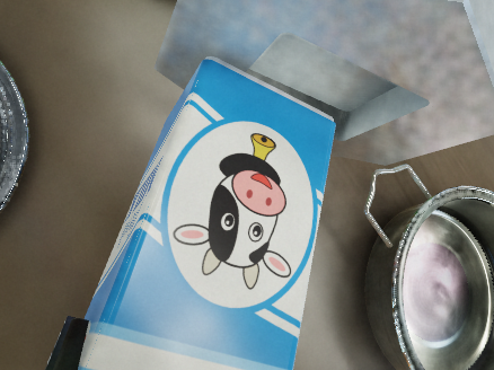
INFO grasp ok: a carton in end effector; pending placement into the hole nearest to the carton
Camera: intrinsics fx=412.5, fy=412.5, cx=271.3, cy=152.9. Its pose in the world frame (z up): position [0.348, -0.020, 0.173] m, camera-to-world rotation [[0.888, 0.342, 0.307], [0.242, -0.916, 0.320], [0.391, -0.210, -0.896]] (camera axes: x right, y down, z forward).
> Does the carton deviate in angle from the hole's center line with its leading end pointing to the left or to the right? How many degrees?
0°

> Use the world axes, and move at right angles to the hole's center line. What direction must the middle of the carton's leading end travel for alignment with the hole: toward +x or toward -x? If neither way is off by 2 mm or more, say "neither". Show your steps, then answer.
Move to the right ≈ 18.1 mm, along [0.95, 0.00, 0.32]
Move further from the camera ≈ -14.4 mm, along [0.32, 0.00, -0.95]
x: 18.1 × 0.95 + -14.4 × 0.32 = 12.6 mm
Answer: +x

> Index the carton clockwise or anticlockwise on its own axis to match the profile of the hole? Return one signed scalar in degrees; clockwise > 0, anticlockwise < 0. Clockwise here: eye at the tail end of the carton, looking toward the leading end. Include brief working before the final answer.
Across its leading end, its midline runs from (186, 86) to (302, 142)
Matched to the hole, that would run from (185, 87) to (303, 141)
So it's rolled about 1° clockwise
Answer: -1

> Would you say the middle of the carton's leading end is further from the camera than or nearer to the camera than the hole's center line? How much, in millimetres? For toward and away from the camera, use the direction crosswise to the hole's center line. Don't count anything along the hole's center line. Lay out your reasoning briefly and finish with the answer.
Leading end at (247, 116), hole at (318, 98)
Gap along the axis ≈ 4.3 mm
Pushed straight in, it lands at (250, 103)
Its miss has a component of 22.6 px further from the camera
Scale that way ≈ 1.57 px/mm
Offset = 22.6 / 1.57 = 14.4 mm
Answer: further, 14.4 mm

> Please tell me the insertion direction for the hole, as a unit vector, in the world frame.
[0.00, 1.00, 0.00]

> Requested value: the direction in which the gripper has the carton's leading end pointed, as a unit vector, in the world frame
[0.05, 0.98, -0.17]

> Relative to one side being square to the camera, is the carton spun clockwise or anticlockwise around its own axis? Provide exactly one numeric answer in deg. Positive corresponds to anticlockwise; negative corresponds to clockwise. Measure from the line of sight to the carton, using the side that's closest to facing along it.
-15

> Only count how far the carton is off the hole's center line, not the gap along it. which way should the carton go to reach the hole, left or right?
right

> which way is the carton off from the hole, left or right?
left

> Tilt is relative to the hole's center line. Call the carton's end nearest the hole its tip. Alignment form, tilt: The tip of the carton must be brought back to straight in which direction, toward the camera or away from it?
The tip must be brought back 10° toward the camera.

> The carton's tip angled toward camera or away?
away

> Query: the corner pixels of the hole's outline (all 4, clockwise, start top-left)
(283, 28), (433, 102), (341, 142), (226, 94)

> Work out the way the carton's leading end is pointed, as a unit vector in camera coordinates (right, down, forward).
[0.22, -0.85, 0.48]

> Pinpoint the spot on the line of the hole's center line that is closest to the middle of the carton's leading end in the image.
(315, 112)

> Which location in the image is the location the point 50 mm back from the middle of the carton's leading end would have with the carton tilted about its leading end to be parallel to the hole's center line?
(196, 289)
